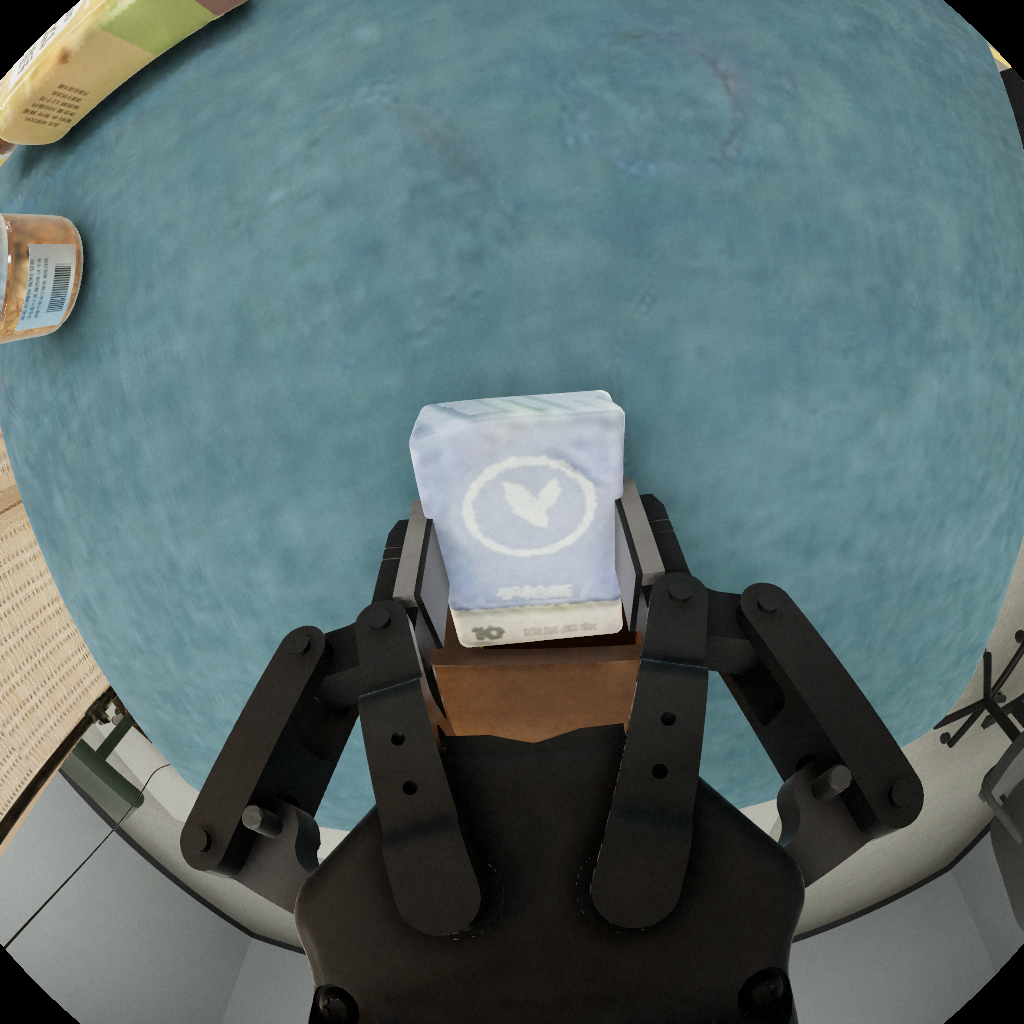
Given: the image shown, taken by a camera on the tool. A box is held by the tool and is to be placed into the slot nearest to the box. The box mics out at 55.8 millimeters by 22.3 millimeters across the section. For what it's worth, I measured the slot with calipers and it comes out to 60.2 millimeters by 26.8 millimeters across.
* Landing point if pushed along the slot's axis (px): [538, 630]
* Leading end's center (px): [538, 621]

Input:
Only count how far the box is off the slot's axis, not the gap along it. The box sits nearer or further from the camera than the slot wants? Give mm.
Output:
Nearer, 3.4 mm.

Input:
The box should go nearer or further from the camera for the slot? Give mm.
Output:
Further, 3.4 mm.
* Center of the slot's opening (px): [560, 624]

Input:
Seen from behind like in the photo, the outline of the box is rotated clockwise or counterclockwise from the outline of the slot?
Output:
counterclockwise
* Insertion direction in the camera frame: [0.06, 0.92, 0.38]
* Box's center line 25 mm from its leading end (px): [531, 563]
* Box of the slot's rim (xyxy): [477, 600, 648, 649]

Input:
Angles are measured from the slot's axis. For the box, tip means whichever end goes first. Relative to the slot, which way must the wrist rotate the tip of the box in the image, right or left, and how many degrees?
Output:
Left, 3 degrees

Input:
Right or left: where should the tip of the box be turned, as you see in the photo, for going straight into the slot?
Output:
left
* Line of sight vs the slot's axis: 54 deg
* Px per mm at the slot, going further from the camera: 1.7

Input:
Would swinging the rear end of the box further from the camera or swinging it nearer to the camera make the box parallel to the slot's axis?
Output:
Further

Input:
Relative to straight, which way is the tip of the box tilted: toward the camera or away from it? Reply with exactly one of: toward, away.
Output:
away
